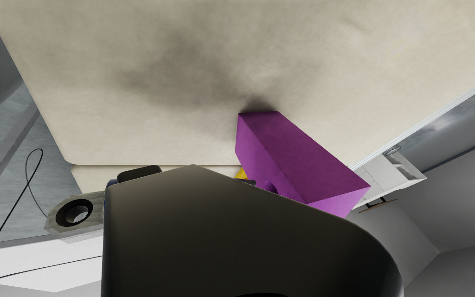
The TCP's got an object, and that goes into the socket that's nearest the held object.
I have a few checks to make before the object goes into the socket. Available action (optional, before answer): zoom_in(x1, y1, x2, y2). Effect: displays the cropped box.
zoom_in(190, 140, 310, 260)
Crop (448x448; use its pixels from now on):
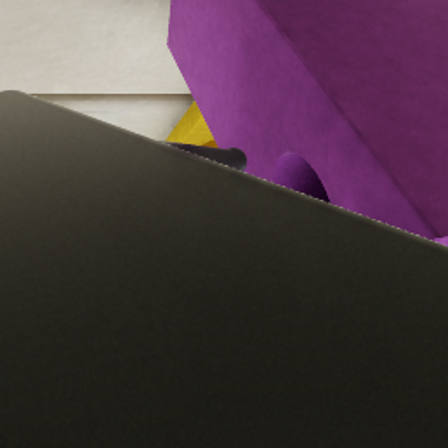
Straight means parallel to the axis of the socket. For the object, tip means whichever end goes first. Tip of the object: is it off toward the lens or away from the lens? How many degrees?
Away from the lens, 9°
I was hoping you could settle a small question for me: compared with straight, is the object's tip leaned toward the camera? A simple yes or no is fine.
No
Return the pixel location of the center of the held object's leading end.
(245, 158)
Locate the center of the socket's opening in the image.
(302, 217)
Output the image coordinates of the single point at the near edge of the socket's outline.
(334, 214)
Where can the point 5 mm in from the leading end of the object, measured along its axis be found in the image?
(225, 162)
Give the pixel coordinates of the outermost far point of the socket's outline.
(276, 220)
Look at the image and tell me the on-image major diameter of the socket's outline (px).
140
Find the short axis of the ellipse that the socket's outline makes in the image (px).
57
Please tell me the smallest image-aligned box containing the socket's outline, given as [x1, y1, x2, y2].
[271, 151, 339, 286]
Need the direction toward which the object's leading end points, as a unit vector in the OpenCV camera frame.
[0.90, -0.07, 0.44]
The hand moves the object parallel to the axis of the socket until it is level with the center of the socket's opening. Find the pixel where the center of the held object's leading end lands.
(290, 149)
